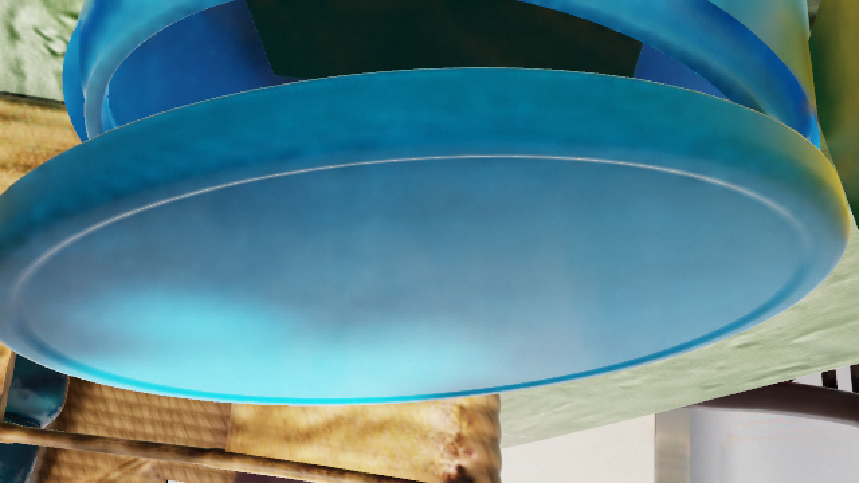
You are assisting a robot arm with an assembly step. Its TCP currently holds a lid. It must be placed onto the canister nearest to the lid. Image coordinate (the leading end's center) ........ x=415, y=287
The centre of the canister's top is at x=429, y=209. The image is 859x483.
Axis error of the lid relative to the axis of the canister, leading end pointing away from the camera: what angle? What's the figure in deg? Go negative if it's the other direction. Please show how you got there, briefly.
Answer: If it were straight, the lid would be seen about 69° from end-on
It's seen about 72° from end-on
Its rear end leans 72 - 69 = 3° away from the camera, so its leading end points toward the camera
Final answer: -3
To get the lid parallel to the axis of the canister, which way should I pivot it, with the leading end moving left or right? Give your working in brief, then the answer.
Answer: Leading end at x=415, y=287
10 mm back along its center line: x=420, y=363
If it were straight, that would be at x=405, y=362
The difference has a component of 15.6 px right
At about 8.09 px/mm, that's 15.6 / 8.09 = 1.9 mm
Its rear end leans asin(1.9 / 10) = 11° that way, so its leading end points left
Final answer: Right
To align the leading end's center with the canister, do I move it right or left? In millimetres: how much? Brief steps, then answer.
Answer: Leading end at x=415, y=287, canister at x=429, y=209
Gap along the axis ≈ 11.6 mm
Pushed straight on, it lands at x=425, y=207
Its miss has a component of 4.3 px left
Scale that way ≈ 7.44 px/mm
Offset = 4.3 / 7.44 = 0.6 mm
Final answer: Right, 0.6 mm
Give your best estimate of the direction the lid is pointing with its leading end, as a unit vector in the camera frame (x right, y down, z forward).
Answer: [-0.08, -0.93, 0.37]
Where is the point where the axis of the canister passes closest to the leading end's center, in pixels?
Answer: x=419, y=289
